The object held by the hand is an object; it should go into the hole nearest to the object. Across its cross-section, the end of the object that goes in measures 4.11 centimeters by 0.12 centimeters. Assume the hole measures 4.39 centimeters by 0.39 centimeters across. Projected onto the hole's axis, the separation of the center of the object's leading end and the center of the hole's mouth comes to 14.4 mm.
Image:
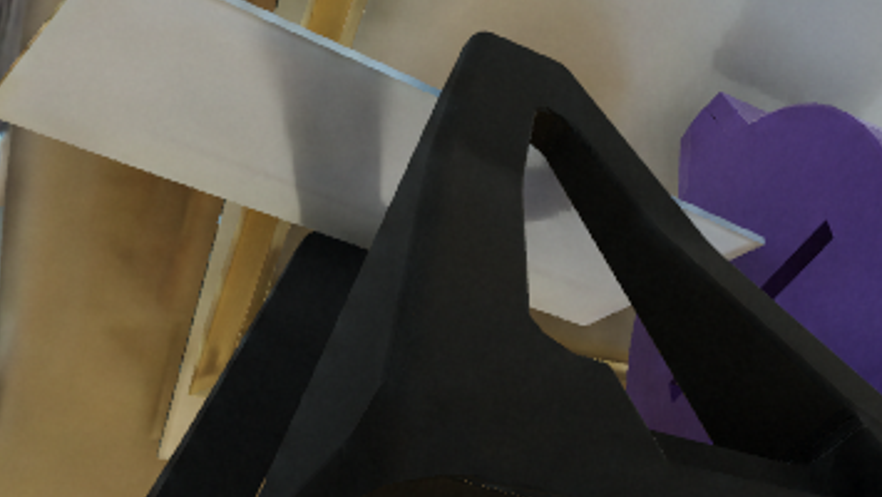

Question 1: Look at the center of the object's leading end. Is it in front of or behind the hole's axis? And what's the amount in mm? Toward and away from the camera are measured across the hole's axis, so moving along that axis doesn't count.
0.7 mm behind

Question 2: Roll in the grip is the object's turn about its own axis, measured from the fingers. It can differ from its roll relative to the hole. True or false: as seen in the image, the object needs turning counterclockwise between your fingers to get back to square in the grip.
True

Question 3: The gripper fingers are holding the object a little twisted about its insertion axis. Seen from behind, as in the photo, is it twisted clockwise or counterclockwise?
Clockwise

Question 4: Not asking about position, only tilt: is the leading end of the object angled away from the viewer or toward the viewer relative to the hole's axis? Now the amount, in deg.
10° away

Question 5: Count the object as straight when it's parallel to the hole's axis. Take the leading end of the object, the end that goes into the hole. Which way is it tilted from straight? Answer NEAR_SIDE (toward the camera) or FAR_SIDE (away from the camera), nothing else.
FAR_SIDE

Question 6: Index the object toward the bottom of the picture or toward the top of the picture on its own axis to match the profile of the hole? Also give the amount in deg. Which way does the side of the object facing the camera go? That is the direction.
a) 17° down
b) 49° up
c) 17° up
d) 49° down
c

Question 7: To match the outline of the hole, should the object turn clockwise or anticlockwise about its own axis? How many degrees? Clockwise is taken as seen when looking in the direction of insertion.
17° anticlockwise

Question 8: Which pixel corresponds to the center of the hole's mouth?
[745, 315]

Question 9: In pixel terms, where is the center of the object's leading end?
[669, 285]

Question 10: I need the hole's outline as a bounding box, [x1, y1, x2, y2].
[668, 218, 833, 404]

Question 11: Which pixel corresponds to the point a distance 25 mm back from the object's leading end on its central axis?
[541, 234]

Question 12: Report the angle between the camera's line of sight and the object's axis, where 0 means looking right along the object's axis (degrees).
51

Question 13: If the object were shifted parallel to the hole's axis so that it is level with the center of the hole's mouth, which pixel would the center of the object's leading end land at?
[744, 312]
